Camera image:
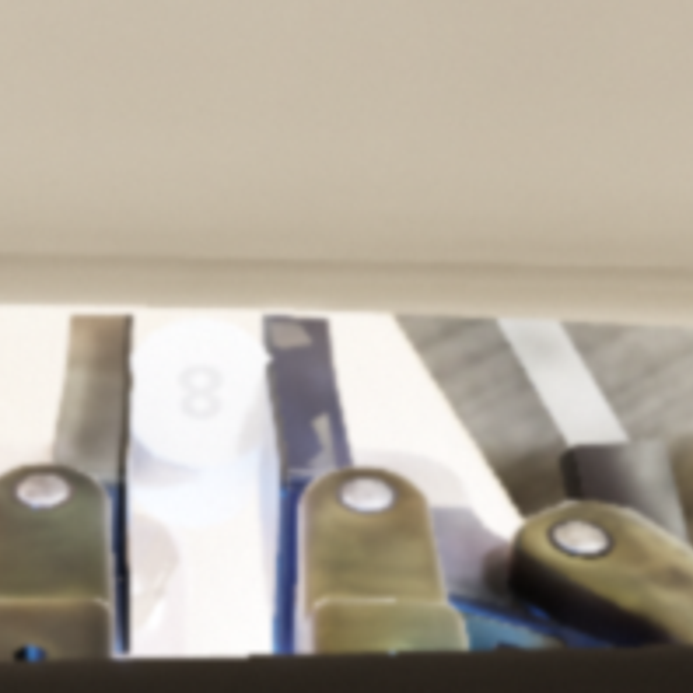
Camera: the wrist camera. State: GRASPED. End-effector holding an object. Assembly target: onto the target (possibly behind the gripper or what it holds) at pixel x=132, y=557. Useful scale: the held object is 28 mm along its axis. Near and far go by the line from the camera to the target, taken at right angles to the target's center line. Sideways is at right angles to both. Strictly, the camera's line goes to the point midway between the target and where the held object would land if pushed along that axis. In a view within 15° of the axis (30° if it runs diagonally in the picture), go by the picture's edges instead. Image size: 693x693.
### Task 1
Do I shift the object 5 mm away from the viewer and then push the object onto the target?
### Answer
Not yet. That move goes the wrong way. Tilt the object's back end 6° to the right and 7° away from the viewer, pivoting on its bottom. Move the object 5 mm toward the viewer. Then push it straight on.
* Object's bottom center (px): (194, 456)
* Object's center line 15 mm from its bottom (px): (197, 423)
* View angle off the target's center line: 17°
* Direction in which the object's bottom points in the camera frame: [-0.02, 0.25, 0.97]
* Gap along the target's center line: 34 mm
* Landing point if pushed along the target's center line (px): (152, 530)
